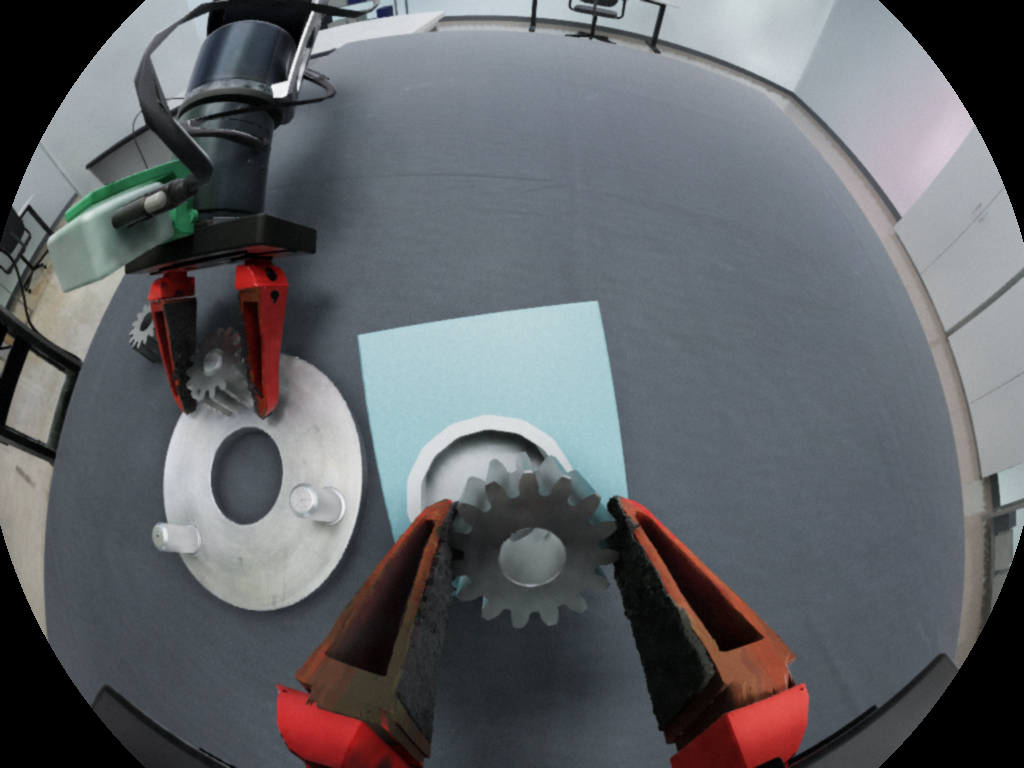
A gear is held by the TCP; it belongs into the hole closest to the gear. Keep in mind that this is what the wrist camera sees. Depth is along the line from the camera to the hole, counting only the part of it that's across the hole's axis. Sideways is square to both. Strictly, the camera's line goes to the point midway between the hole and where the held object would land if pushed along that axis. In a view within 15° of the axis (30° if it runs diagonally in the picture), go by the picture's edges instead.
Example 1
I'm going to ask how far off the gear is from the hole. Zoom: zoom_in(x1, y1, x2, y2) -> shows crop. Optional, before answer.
zoom_in(320, 330, 690, 700)
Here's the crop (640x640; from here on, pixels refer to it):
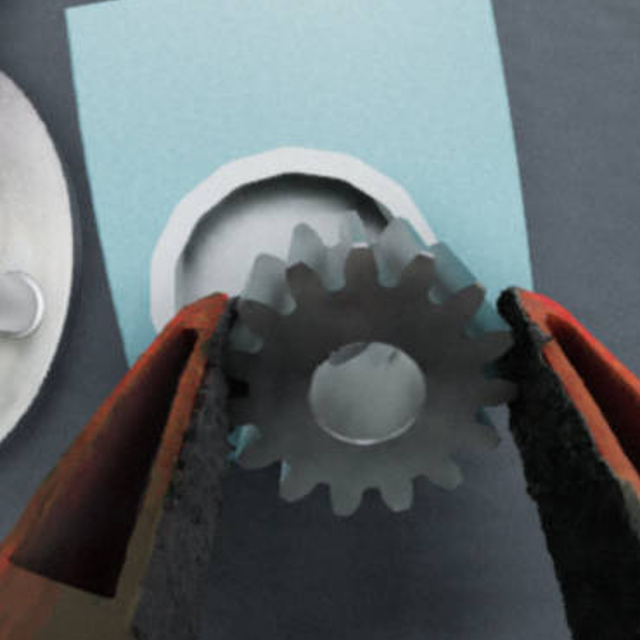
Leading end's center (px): [356, 330]
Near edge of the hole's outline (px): [253, 179]
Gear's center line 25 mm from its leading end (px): [367, 394]
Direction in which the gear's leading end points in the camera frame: [-0.02, 0.01, 1.00]
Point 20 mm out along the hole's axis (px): [308, 331]
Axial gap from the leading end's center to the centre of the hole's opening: 8 mm
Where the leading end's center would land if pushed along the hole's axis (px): [349, 316]

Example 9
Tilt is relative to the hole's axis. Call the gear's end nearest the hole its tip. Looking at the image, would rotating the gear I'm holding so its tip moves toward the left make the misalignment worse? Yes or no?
No

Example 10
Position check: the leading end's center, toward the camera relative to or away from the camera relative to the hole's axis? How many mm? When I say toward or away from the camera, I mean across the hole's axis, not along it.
Away, 7 mm

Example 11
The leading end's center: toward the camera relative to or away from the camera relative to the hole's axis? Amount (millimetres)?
Away, 7 mm

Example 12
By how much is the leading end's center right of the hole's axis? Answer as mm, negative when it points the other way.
7
